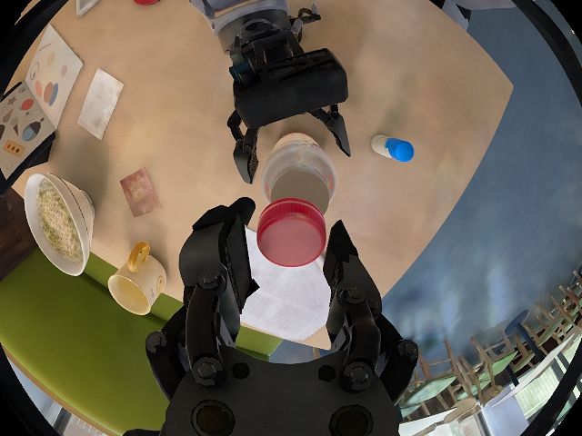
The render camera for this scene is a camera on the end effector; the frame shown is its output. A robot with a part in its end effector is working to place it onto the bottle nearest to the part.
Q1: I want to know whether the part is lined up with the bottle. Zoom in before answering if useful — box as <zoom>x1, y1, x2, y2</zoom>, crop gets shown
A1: <zoom>210, 120, 350, 260</zoom>
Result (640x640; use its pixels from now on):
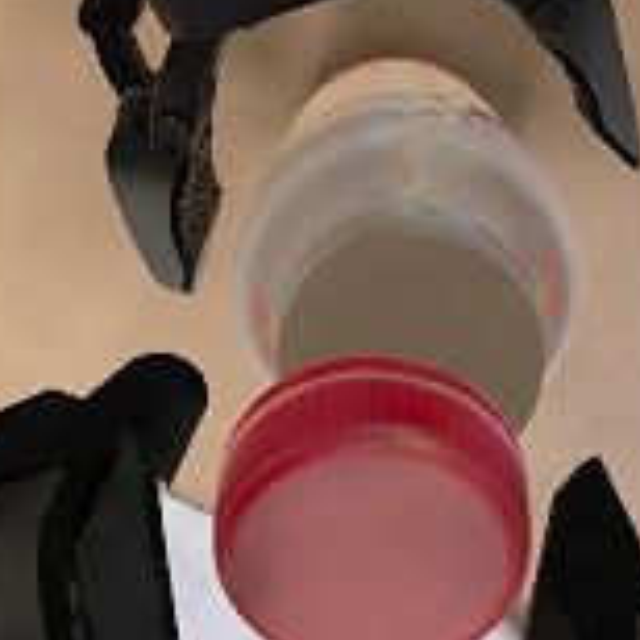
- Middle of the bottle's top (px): [411, 367]
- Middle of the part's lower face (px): [373, 486]
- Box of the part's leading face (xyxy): [222, 351, 524, 601]
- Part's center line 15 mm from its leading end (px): [371, 556]
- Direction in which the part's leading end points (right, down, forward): [0.02, -0.55, 0.84]
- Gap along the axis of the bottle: 8.9 mm
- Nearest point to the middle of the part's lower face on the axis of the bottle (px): [413, 391]
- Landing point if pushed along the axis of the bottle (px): [373, 458]
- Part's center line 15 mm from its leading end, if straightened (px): [372, 540]
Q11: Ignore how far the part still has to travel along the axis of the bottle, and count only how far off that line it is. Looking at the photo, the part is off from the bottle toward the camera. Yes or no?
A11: No
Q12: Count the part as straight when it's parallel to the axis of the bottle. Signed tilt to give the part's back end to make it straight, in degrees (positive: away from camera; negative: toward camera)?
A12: -9°
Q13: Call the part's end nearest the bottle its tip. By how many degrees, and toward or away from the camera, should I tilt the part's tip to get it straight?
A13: 9 degrees, away from the camera.
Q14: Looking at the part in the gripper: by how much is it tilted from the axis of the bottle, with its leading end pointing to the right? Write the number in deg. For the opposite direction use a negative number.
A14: 1
